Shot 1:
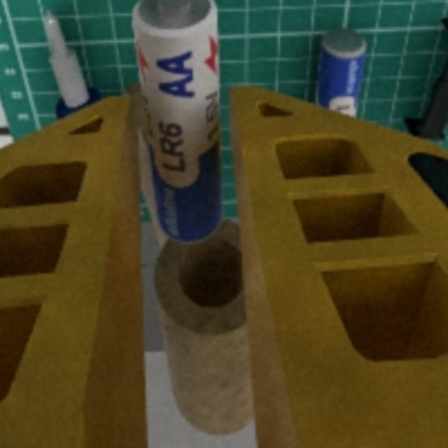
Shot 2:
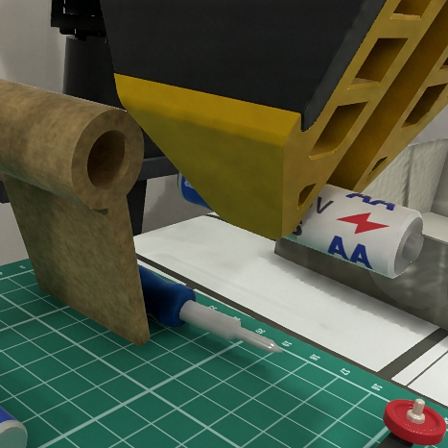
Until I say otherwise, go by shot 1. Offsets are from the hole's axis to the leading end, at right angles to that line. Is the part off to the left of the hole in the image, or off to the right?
It's off to the left.
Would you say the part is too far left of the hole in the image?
Yes
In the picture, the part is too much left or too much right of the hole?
Too much left
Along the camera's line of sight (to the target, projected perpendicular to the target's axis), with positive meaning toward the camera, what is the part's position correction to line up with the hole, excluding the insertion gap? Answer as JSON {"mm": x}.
{"mm": -2.0}
